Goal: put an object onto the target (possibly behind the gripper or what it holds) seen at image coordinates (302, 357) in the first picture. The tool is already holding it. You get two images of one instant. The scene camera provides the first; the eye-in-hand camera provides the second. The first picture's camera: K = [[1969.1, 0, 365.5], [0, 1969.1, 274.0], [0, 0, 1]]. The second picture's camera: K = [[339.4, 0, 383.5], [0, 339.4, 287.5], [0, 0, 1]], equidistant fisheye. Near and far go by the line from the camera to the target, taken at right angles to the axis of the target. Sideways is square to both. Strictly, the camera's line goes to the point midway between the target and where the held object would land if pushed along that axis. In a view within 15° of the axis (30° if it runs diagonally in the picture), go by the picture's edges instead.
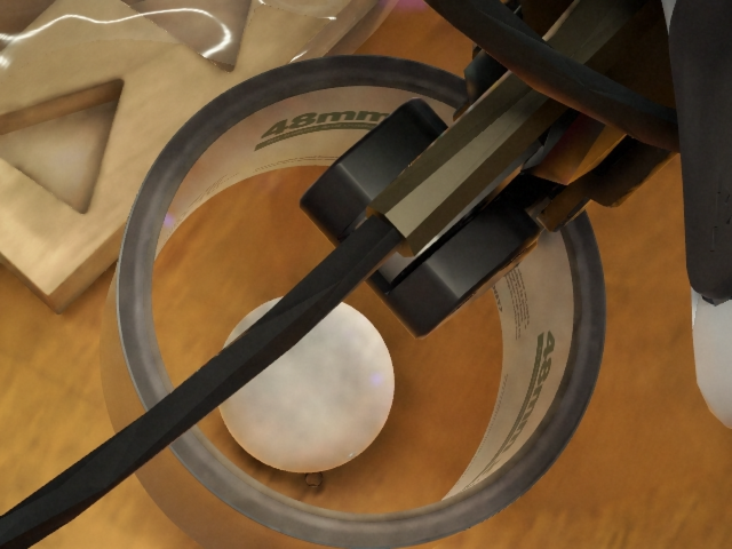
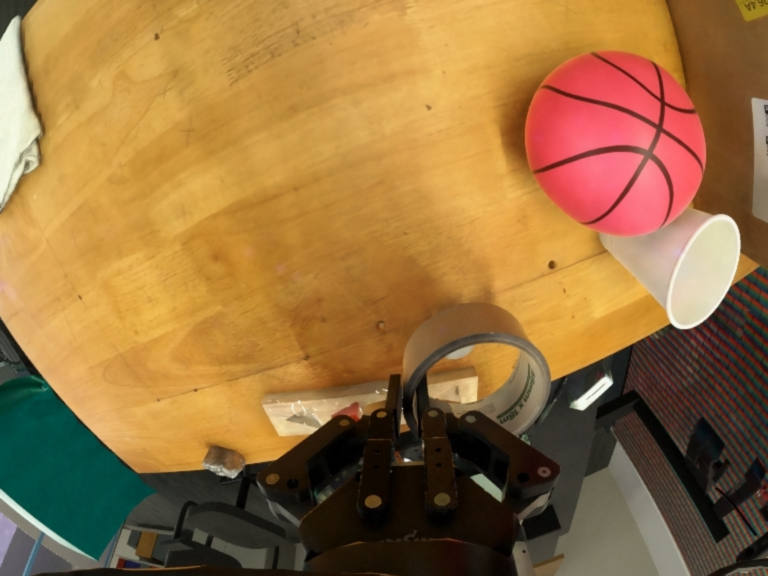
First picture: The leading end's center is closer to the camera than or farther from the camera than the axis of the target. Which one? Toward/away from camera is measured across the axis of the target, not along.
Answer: Closer

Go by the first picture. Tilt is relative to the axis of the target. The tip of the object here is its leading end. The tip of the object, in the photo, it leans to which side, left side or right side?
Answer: left

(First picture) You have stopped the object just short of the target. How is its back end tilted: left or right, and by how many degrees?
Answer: Right, 10.1°

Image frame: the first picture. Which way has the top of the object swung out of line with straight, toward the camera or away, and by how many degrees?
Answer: Toward the camera, 5.2°
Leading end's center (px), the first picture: (316, 351)
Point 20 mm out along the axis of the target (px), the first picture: (300, 328)
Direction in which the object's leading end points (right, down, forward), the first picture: [-0.19, 0.26, 0.95]
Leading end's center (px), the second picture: (467, 361)
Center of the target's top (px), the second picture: (458, 349)
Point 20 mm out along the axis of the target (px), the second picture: (464, 366)
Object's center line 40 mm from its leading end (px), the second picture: (478, 394)
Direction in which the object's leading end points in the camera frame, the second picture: [0.04, -0.32, 0.95]
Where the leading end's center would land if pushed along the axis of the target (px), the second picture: (460, 342)
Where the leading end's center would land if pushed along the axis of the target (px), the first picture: (318, 381)
